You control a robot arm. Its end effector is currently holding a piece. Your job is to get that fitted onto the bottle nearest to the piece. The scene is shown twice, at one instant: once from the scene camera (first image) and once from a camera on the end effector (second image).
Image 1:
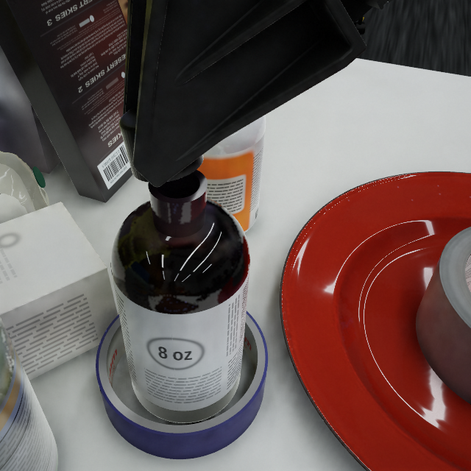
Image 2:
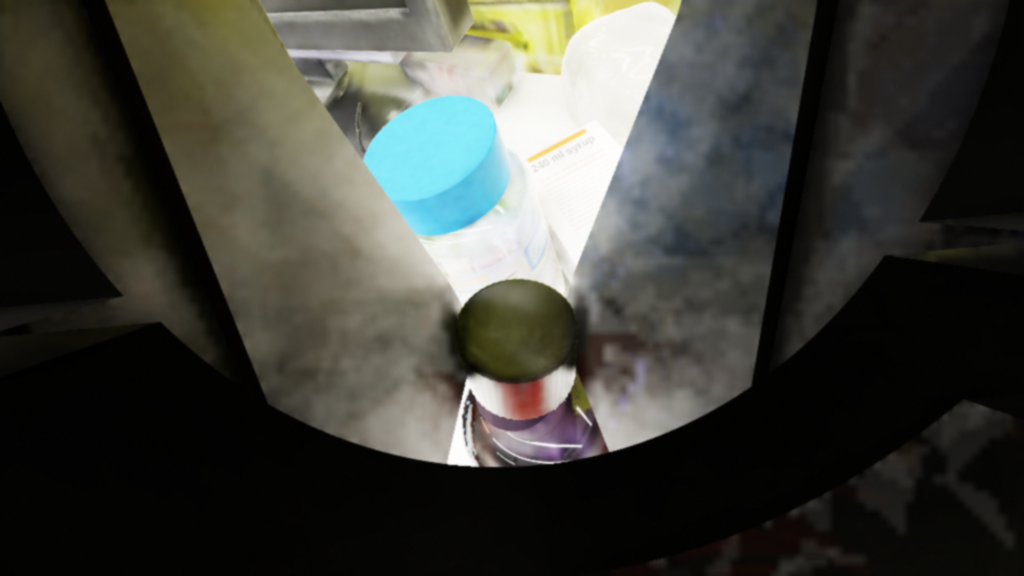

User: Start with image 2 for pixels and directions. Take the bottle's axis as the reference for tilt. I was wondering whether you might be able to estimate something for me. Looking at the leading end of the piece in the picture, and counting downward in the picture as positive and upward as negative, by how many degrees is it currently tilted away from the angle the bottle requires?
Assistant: +8°
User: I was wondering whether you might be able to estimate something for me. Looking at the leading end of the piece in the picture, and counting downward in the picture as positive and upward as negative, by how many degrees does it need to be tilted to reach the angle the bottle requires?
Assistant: -8°
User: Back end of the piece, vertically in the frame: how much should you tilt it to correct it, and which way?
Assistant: 8°, down
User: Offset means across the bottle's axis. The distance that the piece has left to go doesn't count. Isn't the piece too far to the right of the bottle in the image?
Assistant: Yes
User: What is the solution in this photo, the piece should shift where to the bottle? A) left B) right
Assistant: A
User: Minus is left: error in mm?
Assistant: 3 mm
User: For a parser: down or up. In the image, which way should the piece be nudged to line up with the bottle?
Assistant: down
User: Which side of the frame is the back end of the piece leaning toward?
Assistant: Right
